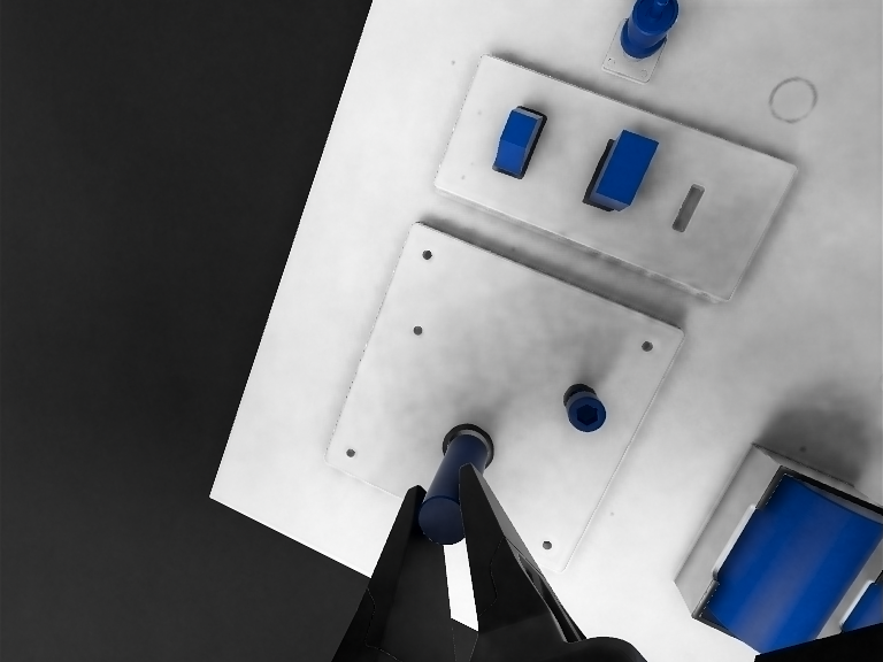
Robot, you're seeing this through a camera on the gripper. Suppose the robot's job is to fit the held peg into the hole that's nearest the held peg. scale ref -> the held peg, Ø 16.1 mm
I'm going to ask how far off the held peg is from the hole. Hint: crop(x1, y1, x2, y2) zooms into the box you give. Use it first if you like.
crop(380, 400, 540, 560)
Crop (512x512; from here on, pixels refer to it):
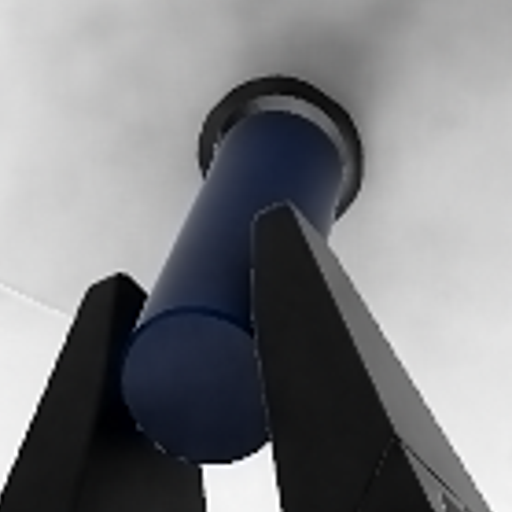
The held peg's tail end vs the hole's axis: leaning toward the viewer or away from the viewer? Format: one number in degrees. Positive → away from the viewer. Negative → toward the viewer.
2.3
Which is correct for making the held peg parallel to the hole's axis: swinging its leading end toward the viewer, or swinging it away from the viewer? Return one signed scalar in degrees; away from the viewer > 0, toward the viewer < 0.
2.3
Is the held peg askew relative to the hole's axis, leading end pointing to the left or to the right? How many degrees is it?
2.1 deg right
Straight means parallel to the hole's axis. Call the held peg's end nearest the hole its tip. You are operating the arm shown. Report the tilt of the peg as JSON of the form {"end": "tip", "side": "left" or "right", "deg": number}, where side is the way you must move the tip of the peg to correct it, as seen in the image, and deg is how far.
{"end": "tip", "side": "left", "deg": 2.1}
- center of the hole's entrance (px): (280, 159)
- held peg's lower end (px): (280, 169)
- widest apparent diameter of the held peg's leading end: 129 px
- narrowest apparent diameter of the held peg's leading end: 117 px
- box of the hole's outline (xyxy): [214, 95, 347, 222]
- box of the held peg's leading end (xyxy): [217, 108, 343, 229]
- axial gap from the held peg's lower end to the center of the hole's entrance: 2.5 mm
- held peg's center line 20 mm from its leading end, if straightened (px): (261, 238)
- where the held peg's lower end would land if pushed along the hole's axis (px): (282, 161)
